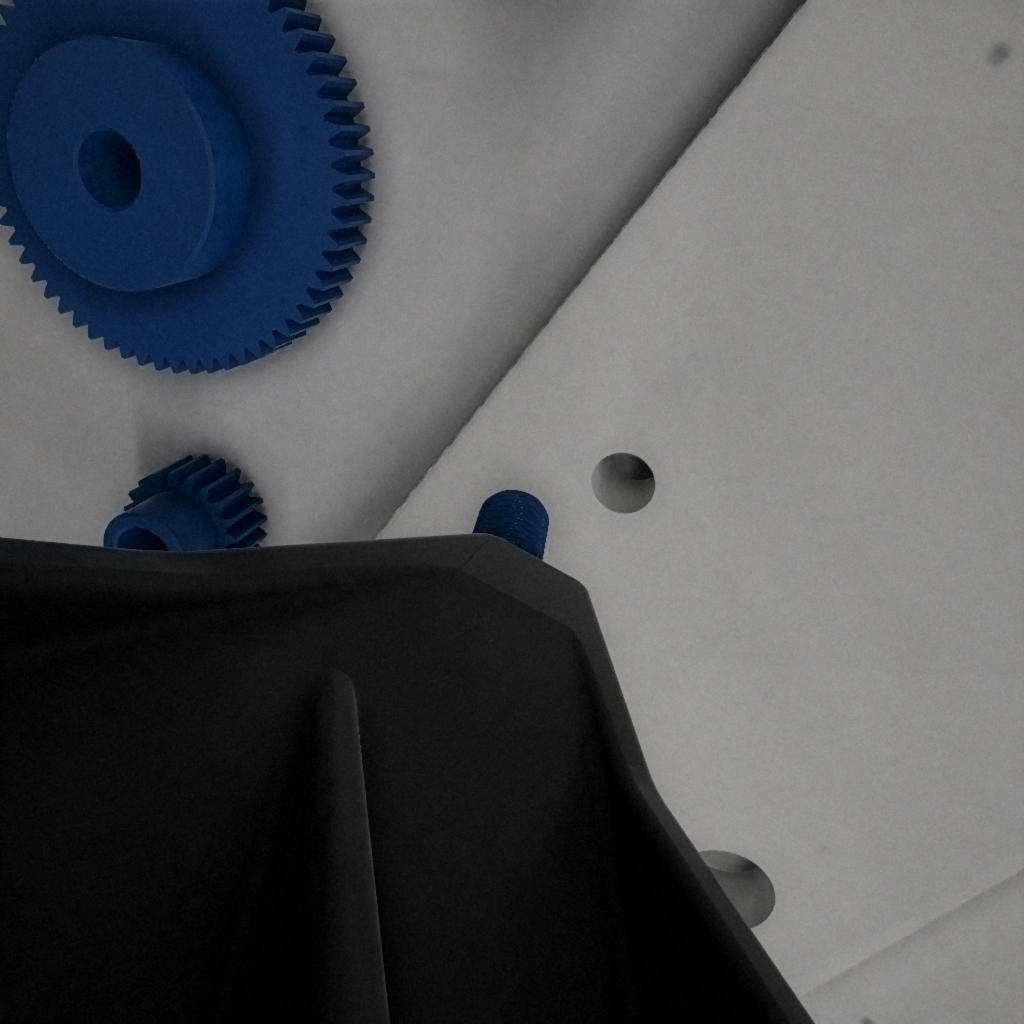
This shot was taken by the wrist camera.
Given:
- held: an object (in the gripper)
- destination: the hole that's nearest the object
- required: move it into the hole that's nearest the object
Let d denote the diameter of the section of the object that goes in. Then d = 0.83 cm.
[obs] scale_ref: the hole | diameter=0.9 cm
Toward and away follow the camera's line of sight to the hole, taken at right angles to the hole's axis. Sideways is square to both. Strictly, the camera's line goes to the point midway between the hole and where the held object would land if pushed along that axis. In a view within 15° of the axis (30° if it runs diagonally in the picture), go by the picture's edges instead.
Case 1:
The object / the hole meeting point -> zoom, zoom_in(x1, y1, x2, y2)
zoom_in(420, 310, 700, 590)
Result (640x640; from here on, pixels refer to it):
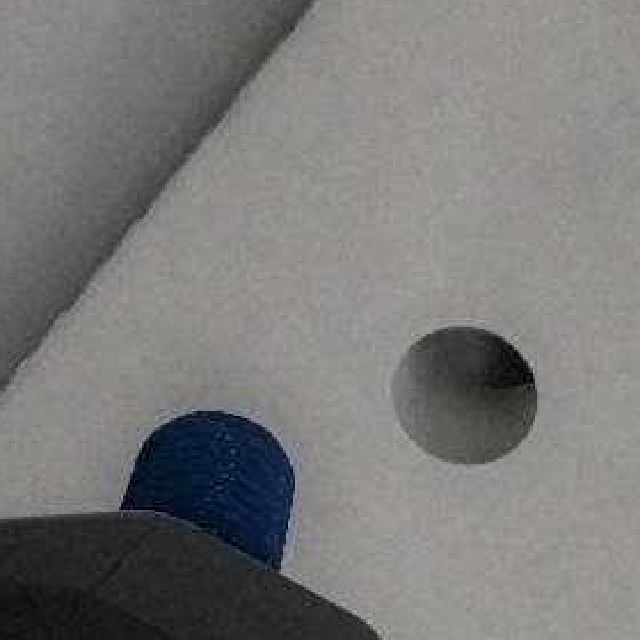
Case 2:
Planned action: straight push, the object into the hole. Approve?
No. Tilt the object's tail end 11 degrees left, pivoting on its leading end. Move the object 9.5 mm right. Then push it straight in.
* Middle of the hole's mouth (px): (463, 397)
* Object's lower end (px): (214, 479)
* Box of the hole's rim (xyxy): [392, 328, 535, 464]
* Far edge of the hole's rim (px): (427, 453)
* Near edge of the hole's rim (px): (500, 339)
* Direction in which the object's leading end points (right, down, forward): [0.13, -0.47, 0.87]
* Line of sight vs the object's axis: 30 degrees
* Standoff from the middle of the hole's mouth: 26.9 mm
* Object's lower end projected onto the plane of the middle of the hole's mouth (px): (333, 318)
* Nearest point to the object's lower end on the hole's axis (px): (373, 576)
